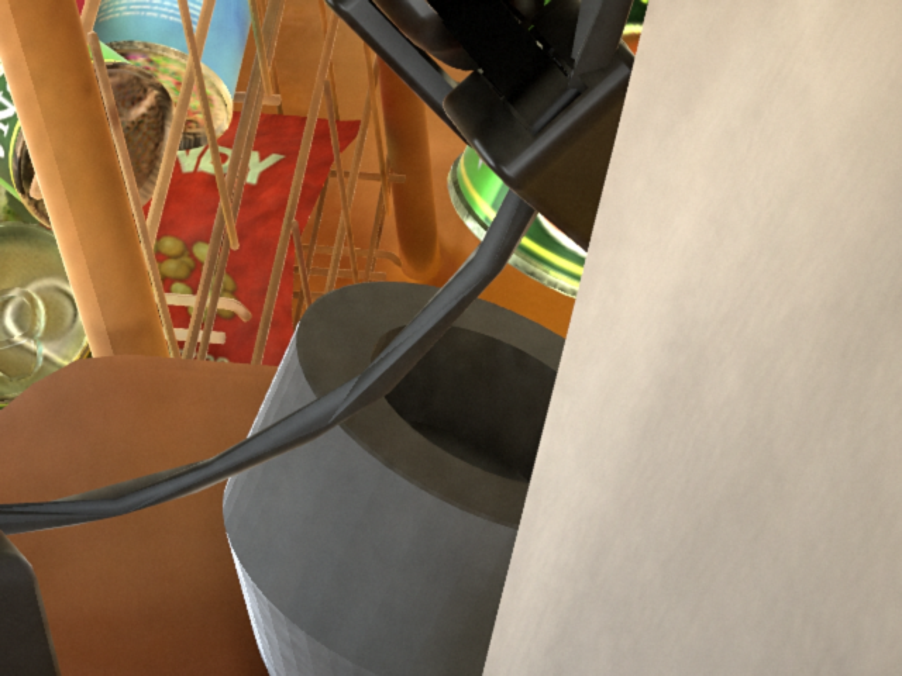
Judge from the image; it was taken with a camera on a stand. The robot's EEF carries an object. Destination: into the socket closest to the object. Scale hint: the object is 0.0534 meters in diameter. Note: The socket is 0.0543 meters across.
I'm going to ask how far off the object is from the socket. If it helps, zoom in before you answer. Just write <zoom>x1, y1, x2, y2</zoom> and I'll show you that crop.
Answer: <zoom>150, 10, 680, 540</zoom>
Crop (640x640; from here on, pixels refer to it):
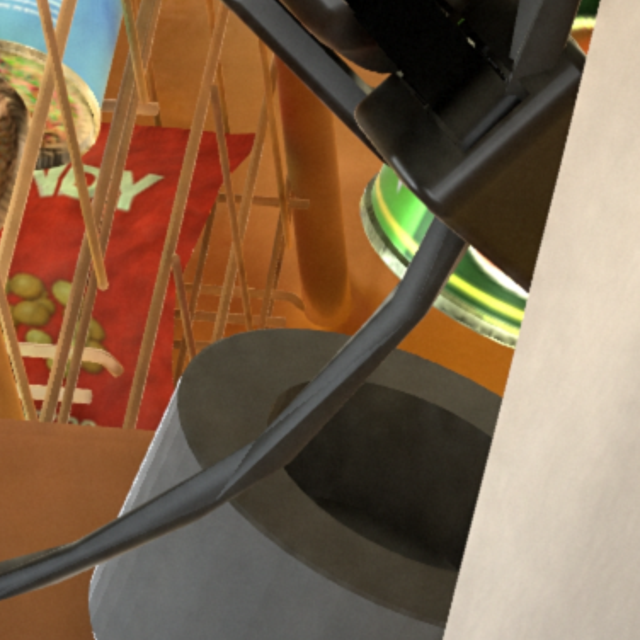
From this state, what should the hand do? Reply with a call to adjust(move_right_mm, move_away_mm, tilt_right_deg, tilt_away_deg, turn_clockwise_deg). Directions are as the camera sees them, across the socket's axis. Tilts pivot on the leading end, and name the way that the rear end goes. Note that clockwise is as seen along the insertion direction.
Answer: adjust(1.4, 2.3, -1, 1, 0)
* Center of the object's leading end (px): [507, 268]
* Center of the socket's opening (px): [413, 474]
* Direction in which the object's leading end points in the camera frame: [-0.39, 0.78, 0.48]
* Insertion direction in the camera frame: [-0.39, 0.80, 0.47]
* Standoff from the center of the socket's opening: 44 mm
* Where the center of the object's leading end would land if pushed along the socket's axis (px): [403, 476]
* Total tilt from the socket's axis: 1°
